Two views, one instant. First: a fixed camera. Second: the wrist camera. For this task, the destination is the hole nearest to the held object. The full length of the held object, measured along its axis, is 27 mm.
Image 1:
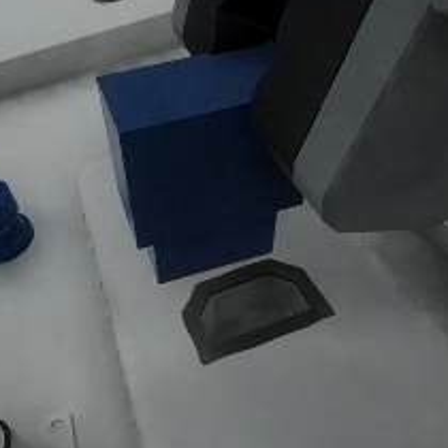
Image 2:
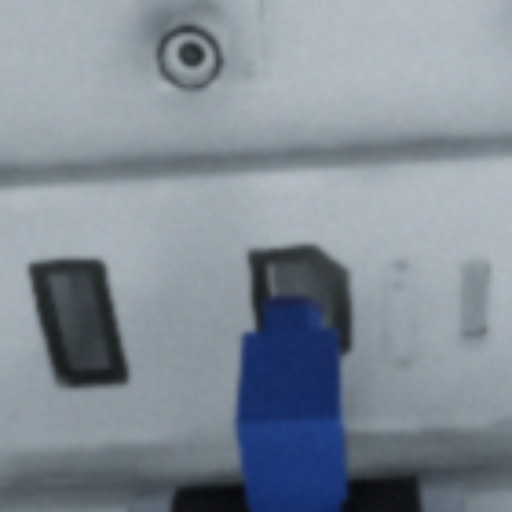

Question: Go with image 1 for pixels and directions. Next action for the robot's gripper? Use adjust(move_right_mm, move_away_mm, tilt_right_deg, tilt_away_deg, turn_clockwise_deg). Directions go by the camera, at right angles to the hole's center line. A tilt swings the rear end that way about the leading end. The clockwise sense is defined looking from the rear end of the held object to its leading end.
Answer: adjust(5.9, 1.8, -5, -2, 0)
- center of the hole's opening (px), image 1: (250, 303)
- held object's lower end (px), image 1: (207, 248)
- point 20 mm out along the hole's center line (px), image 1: (245, 228)
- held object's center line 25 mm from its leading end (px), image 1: (204, 95)
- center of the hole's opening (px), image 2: (301, 312)
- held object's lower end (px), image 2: (297, 344)
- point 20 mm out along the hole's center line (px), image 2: (299, 385)
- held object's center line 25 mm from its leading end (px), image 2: (295, 476)
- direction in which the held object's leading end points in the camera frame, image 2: [0.01, -0.58, 0.81]
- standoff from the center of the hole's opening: 18.6 mm
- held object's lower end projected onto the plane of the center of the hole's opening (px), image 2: (299, 279)
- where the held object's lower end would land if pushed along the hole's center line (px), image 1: (218, 315)
